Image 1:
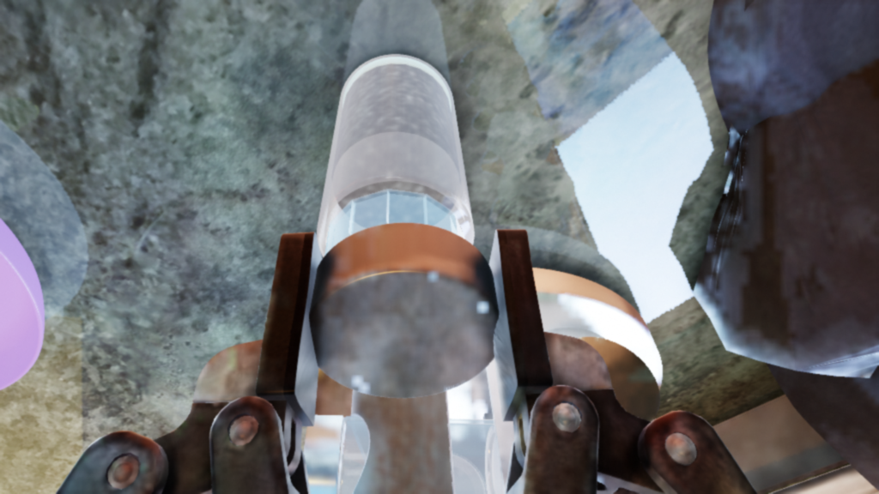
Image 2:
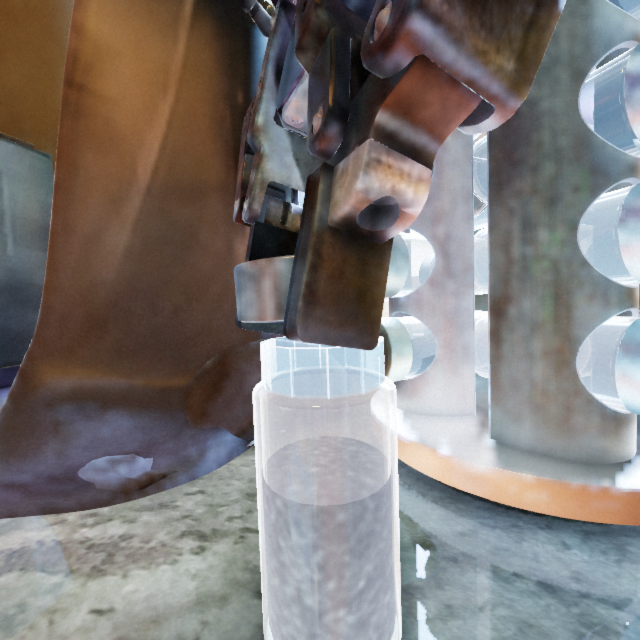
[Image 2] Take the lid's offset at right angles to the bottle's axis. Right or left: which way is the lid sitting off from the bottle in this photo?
left
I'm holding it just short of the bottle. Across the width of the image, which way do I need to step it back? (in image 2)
To the right.
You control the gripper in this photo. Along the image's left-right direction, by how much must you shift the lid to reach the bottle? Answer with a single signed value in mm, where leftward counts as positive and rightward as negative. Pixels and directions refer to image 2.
-3.1 mm
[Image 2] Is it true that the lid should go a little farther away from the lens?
No
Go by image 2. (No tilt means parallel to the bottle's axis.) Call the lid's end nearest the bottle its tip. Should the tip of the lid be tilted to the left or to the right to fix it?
The tip should be tilted to the left.
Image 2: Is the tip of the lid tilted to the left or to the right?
The tip is tilted to the right.
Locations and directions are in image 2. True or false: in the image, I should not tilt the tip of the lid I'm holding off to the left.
False
